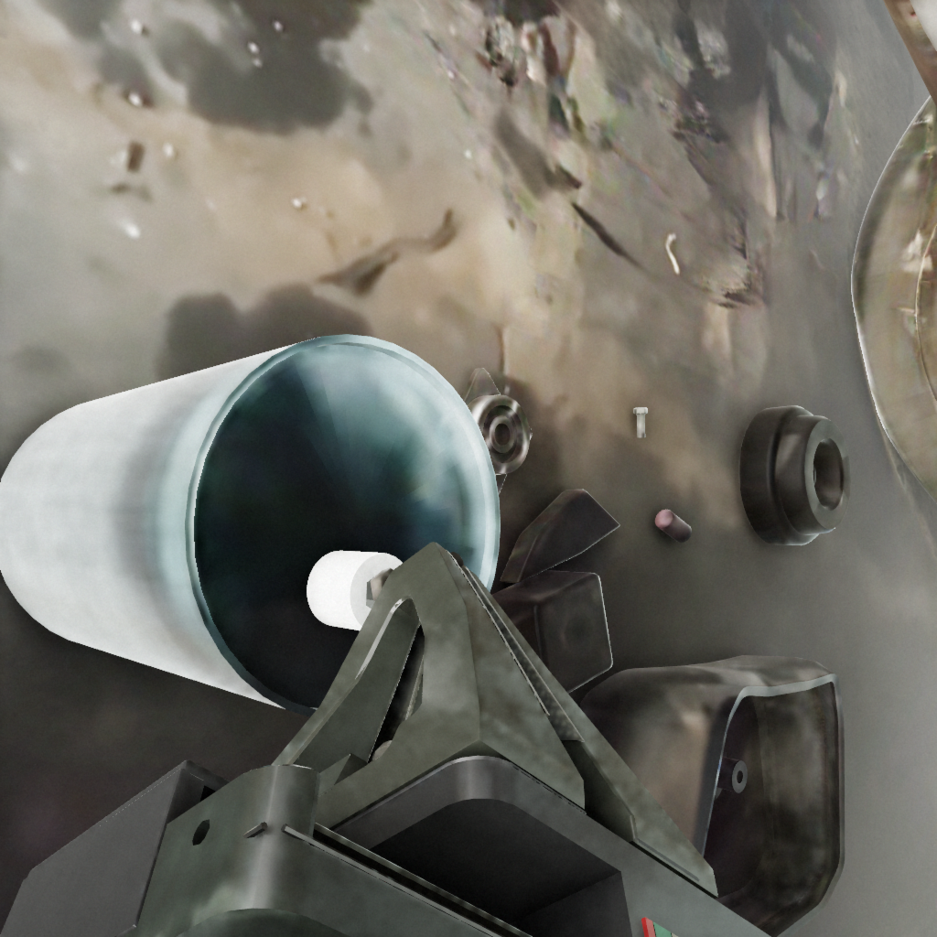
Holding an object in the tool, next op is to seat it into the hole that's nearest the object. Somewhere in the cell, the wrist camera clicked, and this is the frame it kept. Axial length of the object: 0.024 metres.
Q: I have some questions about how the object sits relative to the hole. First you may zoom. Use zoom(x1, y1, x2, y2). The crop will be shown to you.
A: zoom(310, 540, 410, 640)
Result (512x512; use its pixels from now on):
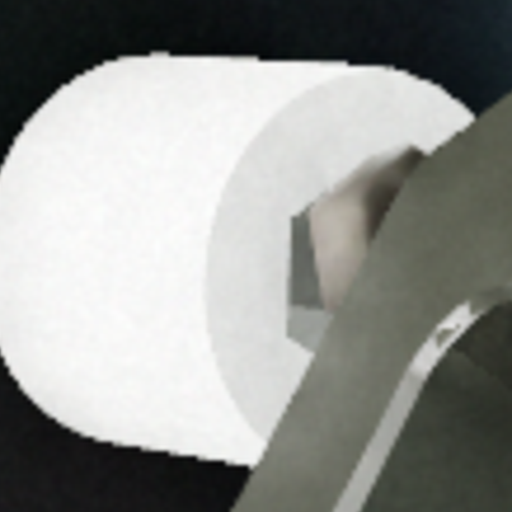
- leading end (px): (377, 260)
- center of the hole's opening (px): (368, 272)
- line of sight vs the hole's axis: 38.0 degrees
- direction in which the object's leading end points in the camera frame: [-0.69, 0.34, 0.64]
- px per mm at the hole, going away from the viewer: 17.3
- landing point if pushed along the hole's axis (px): (334, 256)
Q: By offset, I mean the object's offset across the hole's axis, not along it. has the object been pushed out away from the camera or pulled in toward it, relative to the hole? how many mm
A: pulled in toward the camera, 2 mm
